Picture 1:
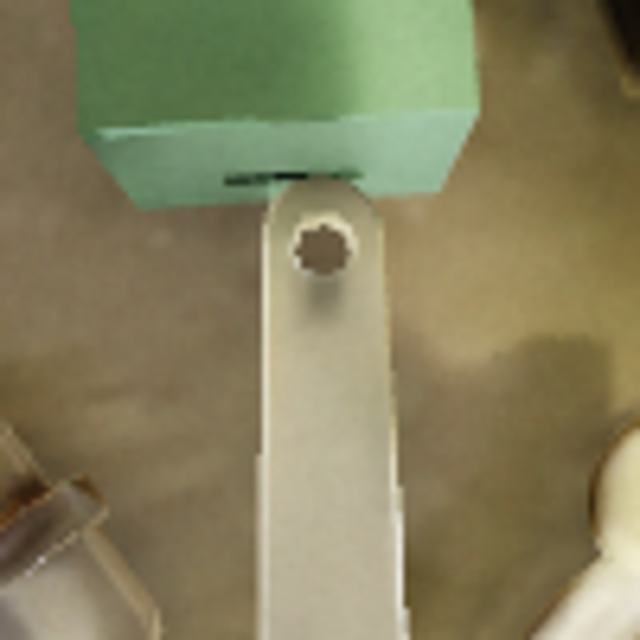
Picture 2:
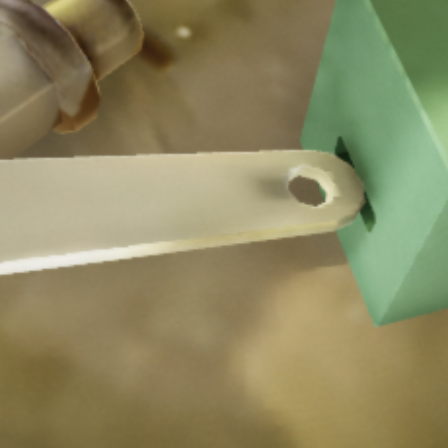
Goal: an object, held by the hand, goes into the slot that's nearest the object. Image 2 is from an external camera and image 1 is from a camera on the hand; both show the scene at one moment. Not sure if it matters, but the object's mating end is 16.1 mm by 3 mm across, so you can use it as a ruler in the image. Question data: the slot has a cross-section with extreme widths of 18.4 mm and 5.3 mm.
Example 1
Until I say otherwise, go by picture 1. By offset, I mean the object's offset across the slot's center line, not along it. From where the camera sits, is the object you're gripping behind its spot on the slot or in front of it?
In front
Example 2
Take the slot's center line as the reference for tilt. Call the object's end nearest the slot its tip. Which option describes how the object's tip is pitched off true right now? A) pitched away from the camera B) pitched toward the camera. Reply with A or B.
A
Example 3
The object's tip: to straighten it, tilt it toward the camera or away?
Toward, by 8°.
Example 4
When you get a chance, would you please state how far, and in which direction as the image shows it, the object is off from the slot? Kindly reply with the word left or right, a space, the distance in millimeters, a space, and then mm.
right 3.5 mm
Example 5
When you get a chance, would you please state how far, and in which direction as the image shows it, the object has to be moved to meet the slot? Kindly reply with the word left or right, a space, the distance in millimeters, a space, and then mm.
left 3.5 mm
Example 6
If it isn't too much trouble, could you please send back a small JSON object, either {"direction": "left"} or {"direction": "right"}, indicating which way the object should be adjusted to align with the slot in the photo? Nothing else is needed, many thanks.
{"direction": "left"}
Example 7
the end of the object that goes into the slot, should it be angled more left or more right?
left
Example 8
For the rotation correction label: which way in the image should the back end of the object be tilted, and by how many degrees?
Right, 2°
